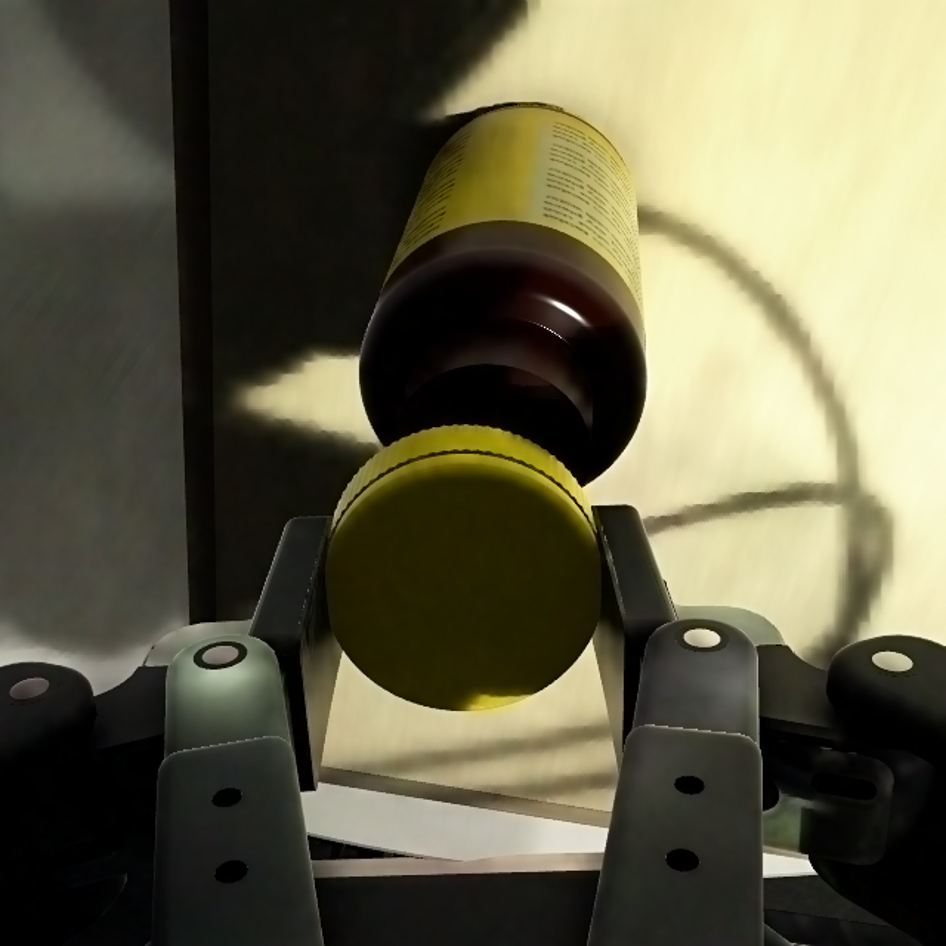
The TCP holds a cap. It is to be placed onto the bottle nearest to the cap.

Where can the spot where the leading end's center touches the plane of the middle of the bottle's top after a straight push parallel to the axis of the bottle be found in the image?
(475, 482)
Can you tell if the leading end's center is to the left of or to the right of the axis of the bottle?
Left
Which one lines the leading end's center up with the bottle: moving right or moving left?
Right
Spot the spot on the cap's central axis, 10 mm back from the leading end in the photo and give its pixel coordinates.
(463, 580)
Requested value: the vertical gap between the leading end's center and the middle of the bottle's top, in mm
18 mm
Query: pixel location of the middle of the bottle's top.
(491, 452)
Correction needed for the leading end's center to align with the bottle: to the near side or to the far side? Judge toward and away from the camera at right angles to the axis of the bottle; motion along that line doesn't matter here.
Near side
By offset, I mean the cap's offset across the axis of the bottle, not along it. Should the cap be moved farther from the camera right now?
No
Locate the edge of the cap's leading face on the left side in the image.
(330, 532)
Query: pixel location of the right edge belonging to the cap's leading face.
(595, 565)
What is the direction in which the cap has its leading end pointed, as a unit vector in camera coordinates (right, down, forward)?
[-0.01, -0.38, 0.92]
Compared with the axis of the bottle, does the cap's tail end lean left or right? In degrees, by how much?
Right, 4 deg
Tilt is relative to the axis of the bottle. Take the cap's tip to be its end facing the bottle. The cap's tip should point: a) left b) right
b
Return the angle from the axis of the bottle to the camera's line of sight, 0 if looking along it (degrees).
34 deg
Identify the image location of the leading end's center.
(463, 549)
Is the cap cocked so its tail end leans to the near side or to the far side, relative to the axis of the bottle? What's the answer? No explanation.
Near side
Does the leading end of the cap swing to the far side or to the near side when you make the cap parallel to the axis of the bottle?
Near side
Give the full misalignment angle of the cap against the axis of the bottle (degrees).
13 deg
